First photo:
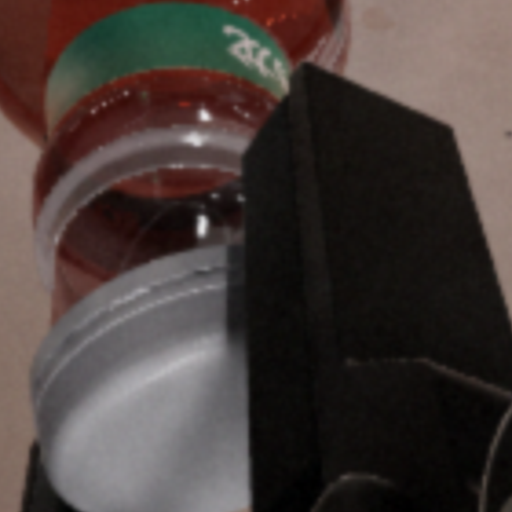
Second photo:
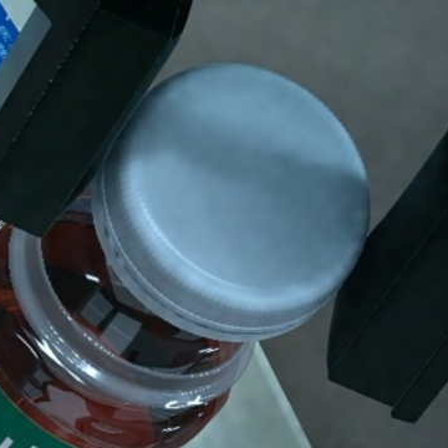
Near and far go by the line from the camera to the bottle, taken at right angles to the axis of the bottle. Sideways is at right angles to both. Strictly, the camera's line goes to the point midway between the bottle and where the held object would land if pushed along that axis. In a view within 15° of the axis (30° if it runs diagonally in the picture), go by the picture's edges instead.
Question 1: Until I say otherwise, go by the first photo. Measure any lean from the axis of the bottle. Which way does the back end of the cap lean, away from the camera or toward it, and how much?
Away from the camera, 10 degrees.
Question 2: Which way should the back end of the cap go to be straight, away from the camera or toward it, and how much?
Toward the camera, 10 degrees.
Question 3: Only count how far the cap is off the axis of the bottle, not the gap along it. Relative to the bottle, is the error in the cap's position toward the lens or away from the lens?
Toward the lens
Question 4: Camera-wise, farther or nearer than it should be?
Nearer
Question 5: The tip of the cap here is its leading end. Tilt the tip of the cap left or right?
Right
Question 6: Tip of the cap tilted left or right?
Left
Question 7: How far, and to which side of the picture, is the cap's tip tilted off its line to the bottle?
10° to the left
